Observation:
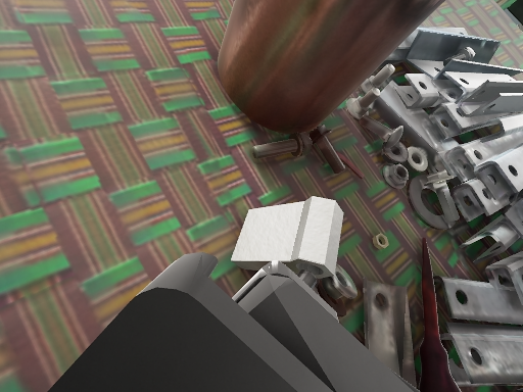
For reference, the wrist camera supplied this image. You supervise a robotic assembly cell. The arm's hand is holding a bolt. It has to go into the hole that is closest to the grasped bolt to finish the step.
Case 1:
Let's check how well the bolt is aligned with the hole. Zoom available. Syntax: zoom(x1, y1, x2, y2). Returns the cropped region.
zoom(230, 210, 340, 320)
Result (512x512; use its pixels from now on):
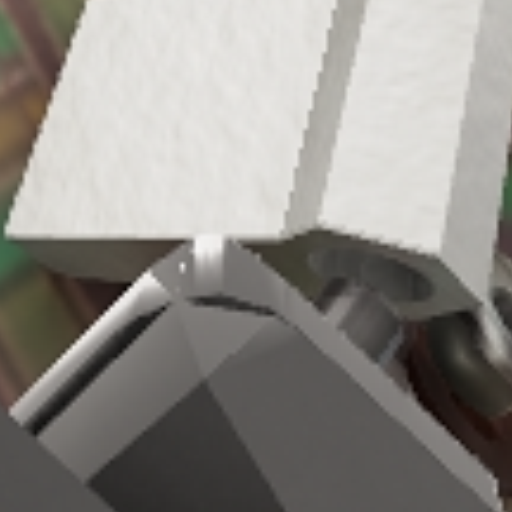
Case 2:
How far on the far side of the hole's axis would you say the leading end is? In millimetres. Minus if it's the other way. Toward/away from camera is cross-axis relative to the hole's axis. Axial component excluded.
1.7
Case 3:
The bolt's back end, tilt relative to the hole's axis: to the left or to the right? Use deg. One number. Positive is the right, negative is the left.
-21
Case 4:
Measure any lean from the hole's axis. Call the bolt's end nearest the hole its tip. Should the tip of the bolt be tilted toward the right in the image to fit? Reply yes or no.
no
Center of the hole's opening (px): [370, 276]
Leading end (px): [369, 301]
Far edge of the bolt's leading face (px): [365, 317]
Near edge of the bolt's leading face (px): [373, 284]
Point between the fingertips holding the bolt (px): [253, 434]
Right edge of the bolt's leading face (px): [410, 328]
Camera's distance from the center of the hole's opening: 14.7 cm
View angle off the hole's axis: 71°
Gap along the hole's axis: 2.2 mm
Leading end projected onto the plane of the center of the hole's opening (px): [373, 282]
